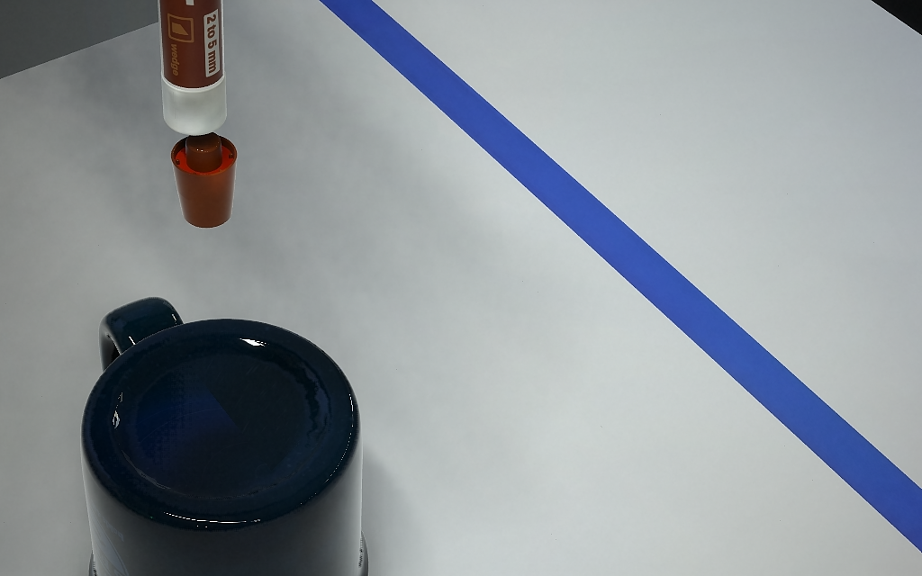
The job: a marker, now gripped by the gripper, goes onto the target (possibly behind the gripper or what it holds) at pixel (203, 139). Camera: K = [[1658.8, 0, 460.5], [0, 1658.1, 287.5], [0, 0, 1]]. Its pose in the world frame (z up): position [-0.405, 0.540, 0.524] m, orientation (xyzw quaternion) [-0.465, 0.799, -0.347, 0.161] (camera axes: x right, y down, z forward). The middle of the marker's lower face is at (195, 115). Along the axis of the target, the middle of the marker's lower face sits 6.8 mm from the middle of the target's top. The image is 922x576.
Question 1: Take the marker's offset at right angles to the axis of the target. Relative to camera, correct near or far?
Near

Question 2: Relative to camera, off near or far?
Far

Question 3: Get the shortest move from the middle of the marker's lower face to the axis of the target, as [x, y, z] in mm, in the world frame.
[-3.3, -0.6, 0.0]

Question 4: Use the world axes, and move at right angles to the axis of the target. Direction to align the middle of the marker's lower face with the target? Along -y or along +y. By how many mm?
1 mm -y

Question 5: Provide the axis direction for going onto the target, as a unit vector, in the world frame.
[0.00, 0.00, -1.00]

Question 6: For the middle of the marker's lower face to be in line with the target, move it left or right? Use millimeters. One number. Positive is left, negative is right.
-2

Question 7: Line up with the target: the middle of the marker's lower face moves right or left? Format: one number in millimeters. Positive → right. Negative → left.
2
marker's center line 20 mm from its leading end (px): (192, 59)
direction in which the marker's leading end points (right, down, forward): [-0.08, 0.70, 0.71]
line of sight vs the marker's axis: 50 deg
